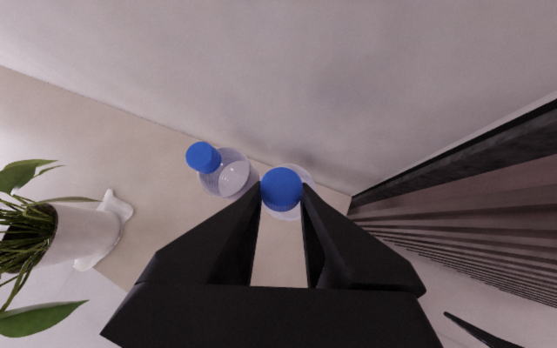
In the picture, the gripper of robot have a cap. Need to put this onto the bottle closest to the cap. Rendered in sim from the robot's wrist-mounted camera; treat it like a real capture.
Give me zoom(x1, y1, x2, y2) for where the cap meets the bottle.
zoom(230, 150, 350, 270)
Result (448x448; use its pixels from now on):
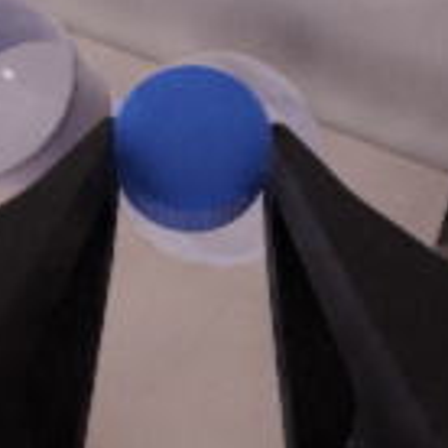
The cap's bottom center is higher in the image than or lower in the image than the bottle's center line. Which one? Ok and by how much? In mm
14 mm lower
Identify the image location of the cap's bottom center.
x=191, y=158
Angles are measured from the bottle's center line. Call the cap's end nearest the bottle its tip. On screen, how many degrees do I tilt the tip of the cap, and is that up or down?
12°, up
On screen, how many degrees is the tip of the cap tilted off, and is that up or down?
12°, down
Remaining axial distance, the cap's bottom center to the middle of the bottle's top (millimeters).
Can't tell exactly from this far: about 16 to 31 mm. A closer look would help.
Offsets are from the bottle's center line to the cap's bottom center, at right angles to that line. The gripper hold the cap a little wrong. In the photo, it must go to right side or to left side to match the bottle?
Left side
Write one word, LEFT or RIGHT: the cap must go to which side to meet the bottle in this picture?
LEFT
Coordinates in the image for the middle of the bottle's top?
x=195, y=113
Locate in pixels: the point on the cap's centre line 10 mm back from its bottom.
x=192, y=137
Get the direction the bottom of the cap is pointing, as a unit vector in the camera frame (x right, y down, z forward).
[0.00, 0.47, 0.88]
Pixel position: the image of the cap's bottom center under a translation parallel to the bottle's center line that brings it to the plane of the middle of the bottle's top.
x=200, y=172
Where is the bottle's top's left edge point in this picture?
x=140, y=115
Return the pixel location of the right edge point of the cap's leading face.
x=267, y=160
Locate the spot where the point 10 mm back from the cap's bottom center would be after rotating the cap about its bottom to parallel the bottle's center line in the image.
x=185, y=148
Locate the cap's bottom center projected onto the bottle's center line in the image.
x=185, y=91
